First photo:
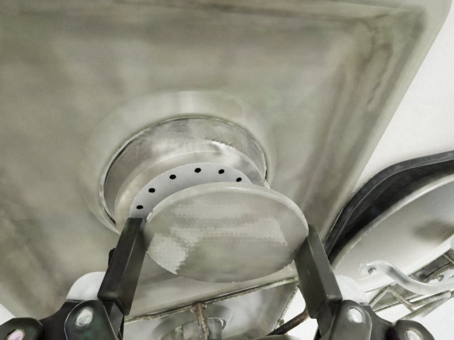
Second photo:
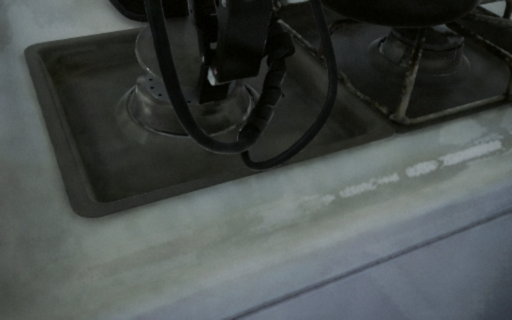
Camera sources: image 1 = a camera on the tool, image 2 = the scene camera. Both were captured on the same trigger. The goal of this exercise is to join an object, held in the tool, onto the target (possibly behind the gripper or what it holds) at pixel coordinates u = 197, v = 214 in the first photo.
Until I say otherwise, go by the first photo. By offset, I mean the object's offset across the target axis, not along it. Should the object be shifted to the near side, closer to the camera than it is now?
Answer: Yes
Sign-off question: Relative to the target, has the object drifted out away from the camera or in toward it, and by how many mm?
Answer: Out away from the camera, 7.7 mm
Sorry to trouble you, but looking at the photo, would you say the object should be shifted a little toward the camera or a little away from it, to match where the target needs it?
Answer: toward
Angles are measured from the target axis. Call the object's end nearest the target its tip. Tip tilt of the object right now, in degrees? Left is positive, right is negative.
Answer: -15.3°
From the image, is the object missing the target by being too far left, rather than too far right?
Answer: No
